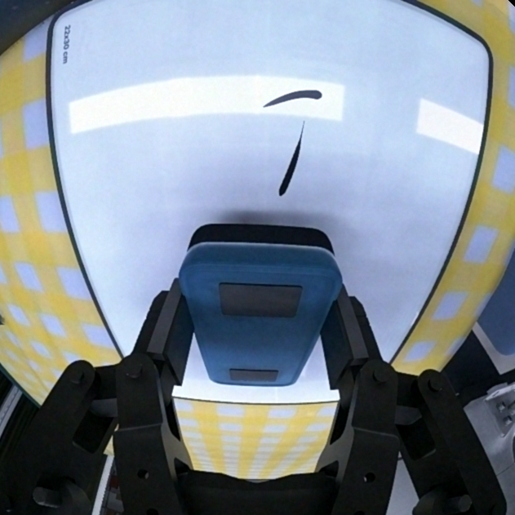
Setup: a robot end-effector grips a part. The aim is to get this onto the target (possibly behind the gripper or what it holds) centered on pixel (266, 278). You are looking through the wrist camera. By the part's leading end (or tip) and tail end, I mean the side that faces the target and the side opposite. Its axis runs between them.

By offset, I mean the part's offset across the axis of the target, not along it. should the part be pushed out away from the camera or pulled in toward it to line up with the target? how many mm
pulled in toward the camera, 13.9 mm

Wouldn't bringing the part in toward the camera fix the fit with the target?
Yes

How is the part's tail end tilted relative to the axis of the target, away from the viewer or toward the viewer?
away

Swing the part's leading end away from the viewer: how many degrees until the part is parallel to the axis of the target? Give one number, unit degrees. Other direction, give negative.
10.6

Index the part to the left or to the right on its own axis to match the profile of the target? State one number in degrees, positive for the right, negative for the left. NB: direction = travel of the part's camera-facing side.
0.2

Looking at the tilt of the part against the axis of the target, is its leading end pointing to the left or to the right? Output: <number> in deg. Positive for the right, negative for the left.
1.0

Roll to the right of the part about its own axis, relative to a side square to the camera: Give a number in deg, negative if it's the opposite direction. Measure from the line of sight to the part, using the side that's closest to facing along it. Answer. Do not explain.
1.4

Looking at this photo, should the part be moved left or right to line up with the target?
It should be moved right.

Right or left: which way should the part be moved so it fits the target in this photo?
right
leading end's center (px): [256, 312]
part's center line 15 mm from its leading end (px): [256, 337]
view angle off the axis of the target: 36.5 deg
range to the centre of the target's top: 13.2 cm
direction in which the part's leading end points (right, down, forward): [0.03, -0.68, 0.73]
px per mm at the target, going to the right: 1.9
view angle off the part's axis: 54.9 deg
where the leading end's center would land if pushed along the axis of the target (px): [256, 298]
